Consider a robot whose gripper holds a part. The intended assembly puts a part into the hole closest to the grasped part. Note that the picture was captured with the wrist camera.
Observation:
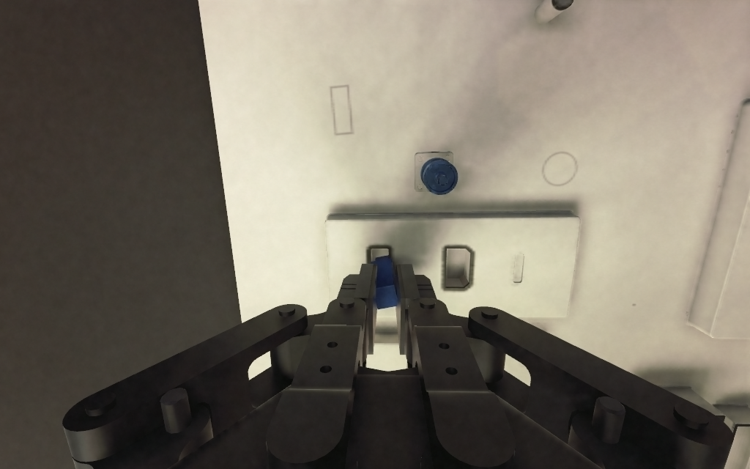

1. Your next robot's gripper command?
Roll the part 13° clockwise, as seen from its rear end. Move the part 3 mm left and 2 mm to the near side. Then guide it straight in.

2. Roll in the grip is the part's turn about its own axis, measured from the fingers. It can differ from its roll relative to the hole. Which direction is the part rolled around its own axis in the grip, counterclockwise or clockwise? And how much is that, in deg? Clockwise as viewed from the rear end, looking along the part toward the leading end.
13° counterclockwise
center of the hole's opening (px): (380, 268)
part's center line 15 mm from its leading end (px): (386, 286)
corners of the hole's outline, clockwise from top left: (370, 249), (389, 249), (389, 287), (371, 287)
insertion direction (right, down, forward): [0.04, -0.27, 0.96]
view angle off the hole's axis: 21°
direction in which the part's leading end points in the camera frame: [0.03, -0.26, 0.96]
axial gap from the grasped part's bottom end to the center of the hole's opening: 1 mm
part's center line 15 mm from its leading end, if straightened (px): (385, 286)
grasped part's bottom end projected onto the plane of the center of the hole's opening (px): (386, 272)
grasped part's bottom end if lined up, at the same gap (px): (380, 269)
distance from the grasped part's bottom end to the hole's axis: 4 mm
